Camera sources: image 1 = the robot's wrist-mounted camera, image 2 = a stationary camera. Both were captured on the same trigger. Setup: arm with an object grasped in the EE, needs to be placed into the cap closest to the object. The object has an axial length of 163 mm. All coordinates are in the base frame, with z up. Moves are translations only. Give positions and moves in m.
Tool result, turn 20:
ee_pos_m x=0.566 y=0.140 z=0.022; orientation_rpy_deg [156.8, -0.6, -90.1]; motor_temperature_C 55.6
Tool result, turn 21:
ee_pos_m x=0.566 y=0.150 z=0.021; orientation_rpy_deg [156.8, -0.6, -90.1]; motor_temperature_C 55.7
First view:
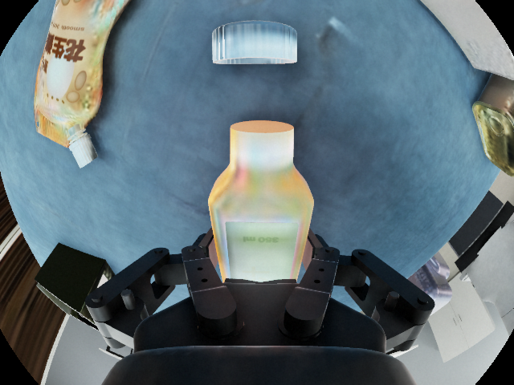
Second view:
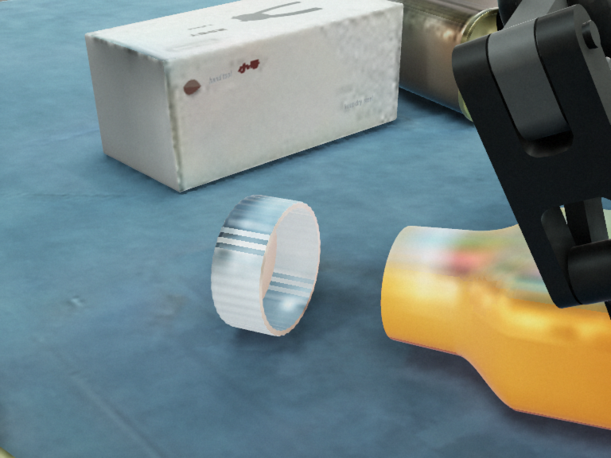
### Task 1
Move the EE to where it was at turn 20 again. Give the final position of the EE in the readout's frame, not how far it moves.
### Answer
x=0.566 y=0.140 z=0.022
